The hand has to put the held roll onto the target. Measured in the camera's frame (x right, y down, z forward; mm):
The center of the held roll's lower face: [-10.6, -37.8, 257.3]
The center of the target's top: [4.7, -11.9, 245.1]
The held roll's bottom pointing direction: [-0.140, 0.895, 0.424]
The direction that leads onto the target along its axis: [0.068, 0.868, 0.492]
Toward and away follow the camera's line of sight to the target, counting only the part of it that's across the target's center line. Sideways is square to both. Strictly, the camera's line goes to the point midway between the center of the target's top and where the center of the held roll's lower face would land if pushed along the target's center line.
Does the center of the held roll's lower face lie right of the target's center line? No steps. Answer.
no

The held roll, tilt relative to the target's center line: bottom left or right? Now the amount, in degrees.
left, 12.1 degrees

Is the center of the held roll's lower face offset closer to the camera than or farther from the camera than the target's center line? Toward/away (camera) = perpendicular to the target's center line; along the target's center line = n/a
farther

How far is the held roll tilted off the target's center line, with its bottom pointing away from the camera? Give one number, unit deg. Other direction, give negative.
-3.7
